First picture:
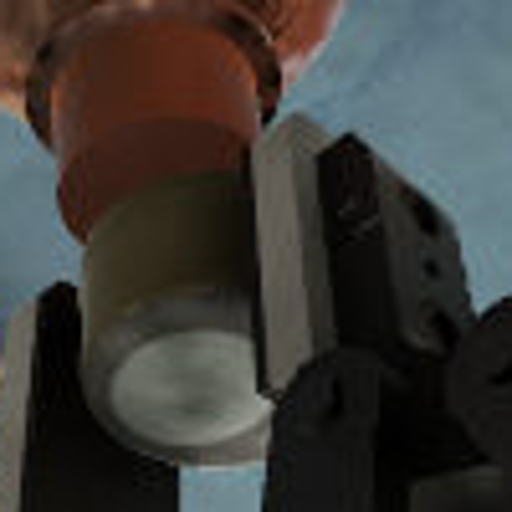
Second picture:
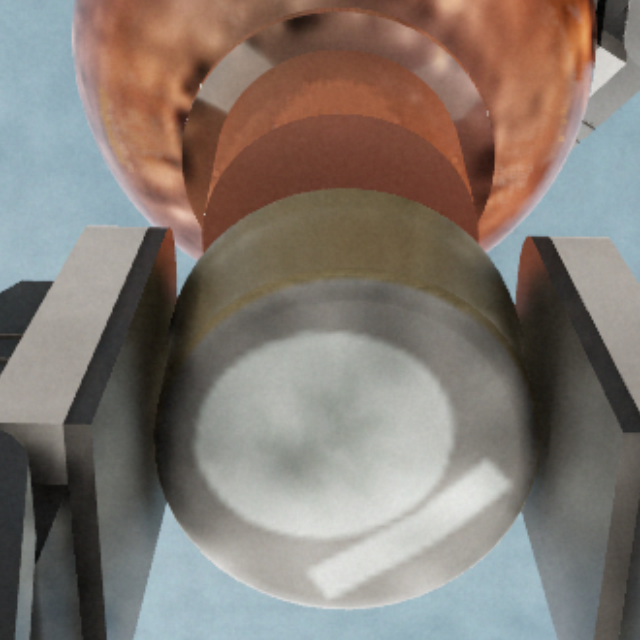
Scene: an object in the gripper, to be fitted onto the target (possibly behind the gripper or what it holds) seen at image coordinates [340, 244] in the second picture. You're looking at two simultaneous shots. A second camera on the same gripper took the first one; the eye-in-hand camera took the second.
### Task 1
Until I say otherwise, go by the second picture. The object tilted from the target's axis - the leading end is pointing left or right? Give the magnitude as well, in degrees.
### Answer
Left, 0.2 degrees
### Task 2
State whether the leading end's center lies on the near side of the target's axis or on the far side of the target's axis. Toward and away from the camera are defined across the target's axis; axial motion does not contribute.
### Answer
Far side
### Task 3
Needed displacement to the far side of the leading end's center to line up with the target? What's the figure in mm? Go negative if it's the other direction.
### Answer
-6.7
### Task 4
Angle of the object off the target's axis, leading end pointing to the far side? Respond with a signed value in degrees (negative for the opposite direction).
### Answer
7.4
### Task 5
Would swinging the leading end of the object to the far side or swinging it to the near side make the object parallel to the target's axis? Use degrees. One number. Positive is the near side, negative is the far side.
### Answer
7.4
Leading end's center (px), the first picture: [215, 271]
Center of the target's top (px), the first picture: [165, 195]
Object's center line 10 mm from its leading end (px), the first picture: [217, 334]
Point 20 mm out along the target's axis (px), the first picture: [181, 330]
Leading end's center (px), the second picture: [345, 355]
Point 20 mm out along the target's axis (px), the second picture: [344, 364]
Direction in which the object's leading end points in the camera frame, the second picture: [-0.04, -0.43, 0.90]
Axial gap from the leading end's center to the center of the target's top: 8.2 mm
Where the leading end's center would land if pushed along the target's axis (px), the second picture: [343, 308]
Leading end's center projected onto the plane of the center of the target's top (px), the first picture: [207, 219]
